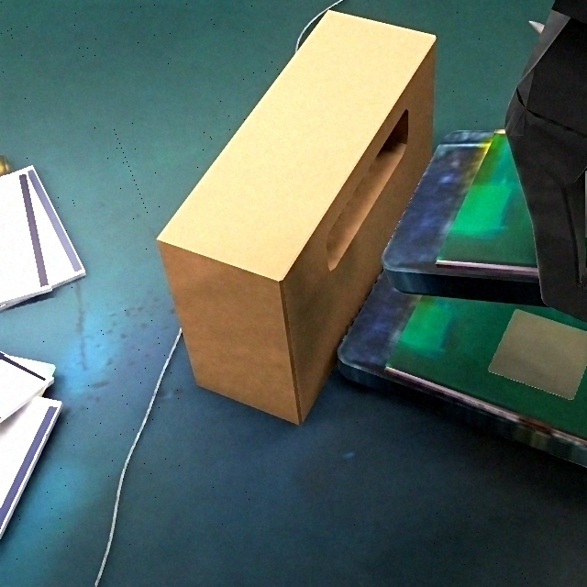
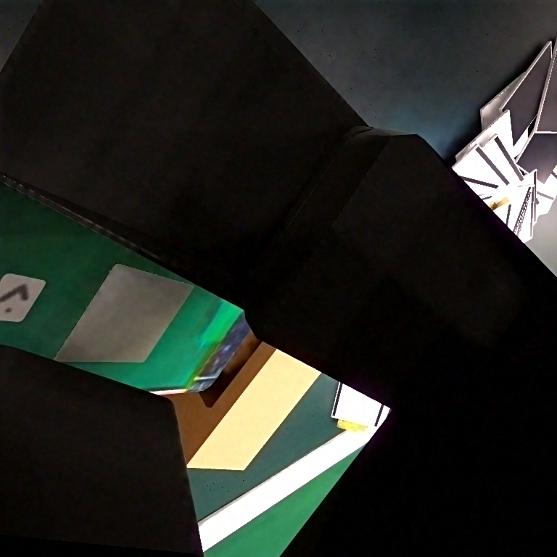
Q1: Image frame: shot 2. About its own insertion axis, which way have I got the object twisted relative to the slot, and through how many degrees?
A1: Counterclockwise, through 2 degrees.
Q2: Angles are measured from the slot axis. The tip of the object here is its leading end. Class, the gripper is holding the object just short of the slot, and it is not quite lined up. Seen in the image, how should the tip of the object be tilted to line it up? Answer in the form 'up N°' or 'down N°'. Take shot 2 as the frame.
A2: down 8°
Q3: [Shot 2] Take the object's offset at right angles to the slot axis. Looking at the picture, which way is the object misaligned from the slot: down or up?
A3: Up
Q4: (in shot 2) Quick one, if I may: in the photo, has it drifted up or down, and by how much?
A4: Up, 8 mm
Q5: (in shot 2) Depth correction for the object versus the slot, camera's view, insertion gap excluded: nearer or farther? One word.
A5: farther
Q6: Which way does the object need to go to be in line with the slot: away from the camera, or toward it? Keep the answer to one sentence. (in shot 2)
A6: It needs to go away from the camera.
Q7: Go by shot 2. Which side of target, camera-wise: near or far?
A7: Near.
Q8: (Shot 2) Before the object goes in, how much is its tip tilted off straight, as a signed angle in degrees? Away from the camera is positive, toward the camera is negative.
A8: +16°
